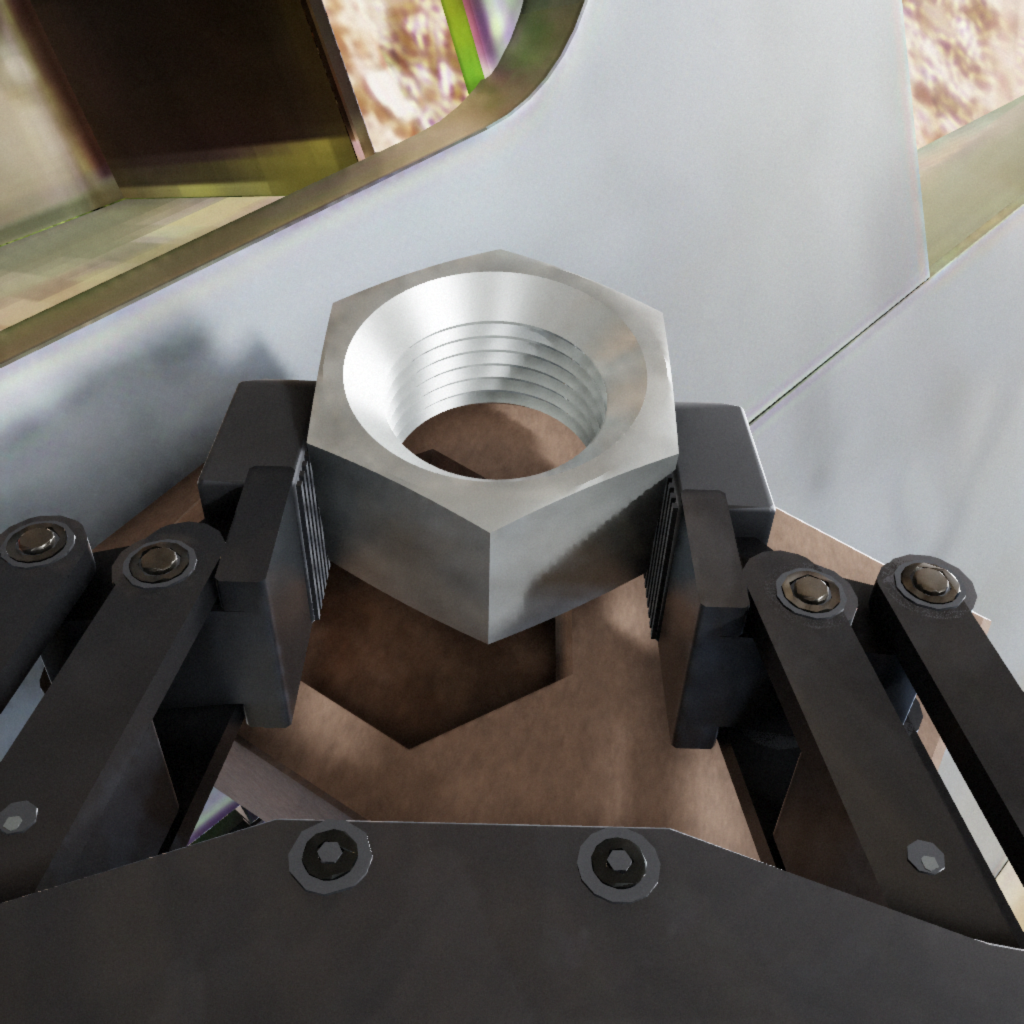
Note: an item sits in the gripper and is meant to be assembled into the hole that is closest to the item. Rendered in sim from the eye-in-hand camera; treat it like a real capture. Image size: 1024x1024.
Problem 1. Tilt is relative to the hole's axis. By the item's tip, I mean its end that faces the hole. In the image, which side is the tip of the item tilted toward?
Right
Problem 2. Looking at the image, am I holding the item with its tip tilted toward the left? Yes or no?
No
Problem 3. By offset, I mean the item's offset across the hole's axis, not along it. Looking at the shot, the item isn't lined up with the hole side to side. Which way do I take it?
Left
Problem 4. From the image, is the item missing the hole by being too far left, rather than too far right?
No
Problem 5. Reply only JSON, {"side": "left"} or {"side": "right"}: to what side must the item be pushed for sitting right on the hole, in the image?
{"side": "left"}
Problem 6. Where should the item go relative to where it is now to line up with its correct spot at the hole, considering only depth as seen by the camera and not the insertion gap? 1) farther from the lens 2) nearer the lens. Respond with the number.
2
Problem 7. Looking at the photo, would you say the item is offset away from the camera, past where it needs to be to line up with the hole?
Yes
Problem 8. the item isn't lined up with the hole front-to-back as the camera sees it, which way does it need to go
forward, toward the camera
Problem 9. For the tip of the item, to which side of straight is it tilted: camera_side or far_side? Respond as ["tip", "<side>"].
["tip", "camera_side"]
